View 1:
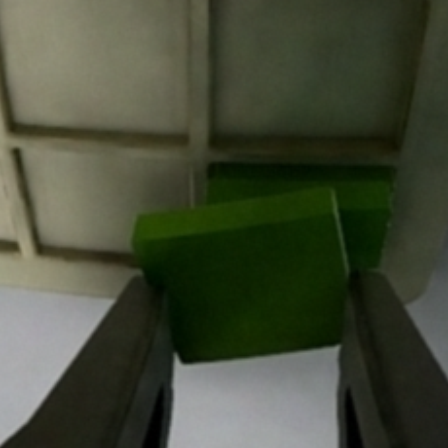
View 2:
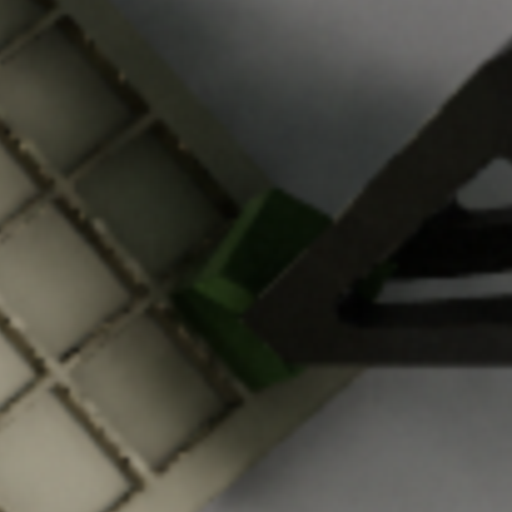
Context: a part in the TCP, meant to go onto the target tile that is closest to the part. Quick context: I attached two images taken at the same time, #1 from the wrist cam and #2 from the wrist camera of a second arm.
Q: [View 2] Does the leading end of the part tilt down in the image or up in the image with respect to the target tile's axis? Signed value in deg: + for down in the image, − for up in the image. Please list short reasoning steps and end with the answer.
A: Leading end at (282, 279)
10 mm back along its center line: (335, 253)
If it were straight, that would be at (341, 259)
The difference has a component of 7.9 px up in the image
At about 5.37 px/mm, that's 7.9 / 5.37 = 1.5 mm
Its back end leans asin(1.5 / 10) = 9° that way, so its leading end points down in the image
Answer: 9

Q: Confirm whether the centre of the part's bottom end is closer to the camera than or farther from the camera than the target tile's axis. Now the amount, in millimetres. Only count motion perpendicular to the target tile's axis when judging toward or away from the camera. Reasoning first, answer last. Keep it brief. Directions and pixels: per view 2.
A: View 2: leading end at (282, 279), target tile at (293, 294)
View 1: leading end at (251, 270), target tile at (293, 265)
Let g be the gap along the axis, d the offset away from view 2's camera, and s the offset downward in view 2
s ≈ -3.5 mm
In view 2 it looks -0.4 mm out along the axis: 0.79 g + 0.61 d = -0.4
In view 1 it looks -5.5 mm across the axis (right is positive): 0.92 d - 0.39 s = -5.5
Solving: g = 5.3 mm, d = -7.5 mm
Answer: closer, 7.5 mm

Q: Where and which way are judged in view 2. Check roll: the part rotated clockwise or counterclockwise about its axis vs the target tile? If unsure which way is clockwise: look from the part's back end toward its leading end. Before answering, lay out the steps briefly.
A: Across its leading end, its midline runs from (220, 243) to (346, 315)
Matched to the target tile, that would run from (228, 234) to (338, 324)
So it's rolled about 13° counterclockwise
Answer: counterclockwise

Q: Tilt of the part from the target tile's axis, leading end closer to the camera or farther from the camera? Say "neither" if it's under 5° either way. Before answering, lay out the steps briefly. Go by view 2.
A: If it were straight, the part would be seen about 52° from end-on
It's seen about 51° from end-on
Its back end leans 52 - 51 = 1° closer to the camera, so its leading end points farther from the camera
Answer: neither
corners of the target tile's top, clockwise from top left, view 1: (202, 205), (394, 208), (369, 312), (205, 309)
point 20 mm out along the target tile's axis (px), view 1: (294, 385)
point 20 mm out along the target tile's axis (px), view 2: (412, 255)
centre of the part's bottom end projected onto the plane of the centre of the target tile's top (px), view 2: (253, 288)
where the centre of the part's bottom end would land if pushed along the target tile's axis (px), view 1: (252, 240)

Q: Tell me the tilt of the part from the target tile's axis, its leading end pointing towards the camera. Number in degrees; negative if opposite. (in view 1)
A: -9

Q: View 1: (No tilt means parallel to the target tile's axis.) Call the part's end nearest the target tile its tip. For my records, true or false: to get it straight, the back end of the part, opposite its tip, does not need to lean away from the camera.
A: False
